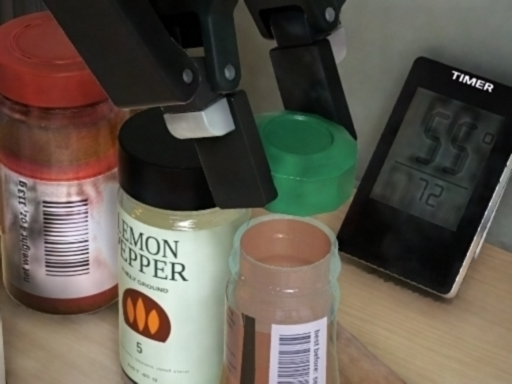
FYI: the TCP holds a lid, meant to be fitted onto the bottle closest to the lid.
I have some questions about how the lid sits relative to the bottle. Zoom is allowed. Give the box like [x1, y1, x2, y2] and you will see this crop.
[150, 60, 420, 330]
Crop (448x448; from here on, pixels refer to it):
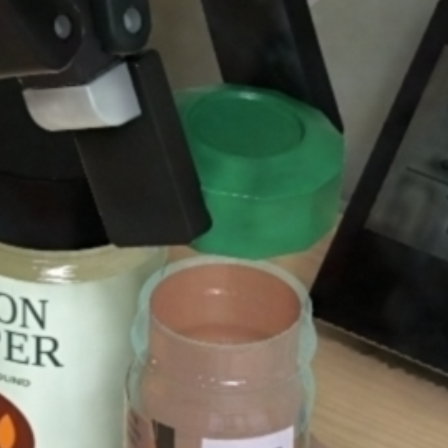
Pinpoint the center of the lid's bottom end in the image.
(234, 199)
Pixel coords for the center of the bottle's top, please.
(225, 300)
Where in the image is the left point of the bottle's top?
(137, 296)
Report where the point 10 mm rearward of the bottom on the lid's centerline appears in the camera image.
(241, 156)
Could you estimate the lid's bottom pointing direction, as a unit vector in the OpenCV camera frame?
[-0.11, 0.82, 0.56]
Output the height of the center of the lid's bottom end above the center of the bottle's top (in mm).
25 mm
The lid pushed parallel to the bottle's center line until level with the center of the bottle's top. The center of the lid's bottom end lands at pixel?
(229, 306)
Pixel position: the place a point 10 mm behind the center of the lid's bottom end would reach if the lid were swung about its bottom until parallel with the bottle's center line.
(236, 154)
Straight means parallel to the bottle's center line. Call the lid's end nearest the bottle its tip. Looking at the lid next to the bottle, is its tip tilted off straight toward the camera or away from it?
Its tip is tilted off away from the camera.
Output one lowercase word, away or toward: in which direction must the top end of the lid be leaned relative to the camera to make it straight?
away
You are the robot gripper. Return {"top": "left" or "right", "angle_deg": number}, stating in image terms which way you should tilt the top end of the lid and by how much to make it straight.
{"top": "left", "angle_deg": 4.9}
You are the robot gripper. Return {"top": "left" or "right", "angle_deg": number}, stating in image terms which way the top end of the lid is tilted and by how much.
{"top": "right", "angle_deg": 4.9}
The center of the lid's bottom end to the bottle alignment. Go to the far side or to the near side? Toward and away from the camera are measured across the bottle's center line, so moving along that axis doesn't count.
Far side
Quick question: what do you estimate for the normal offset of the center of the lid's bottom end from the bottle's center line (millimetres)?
2 mm
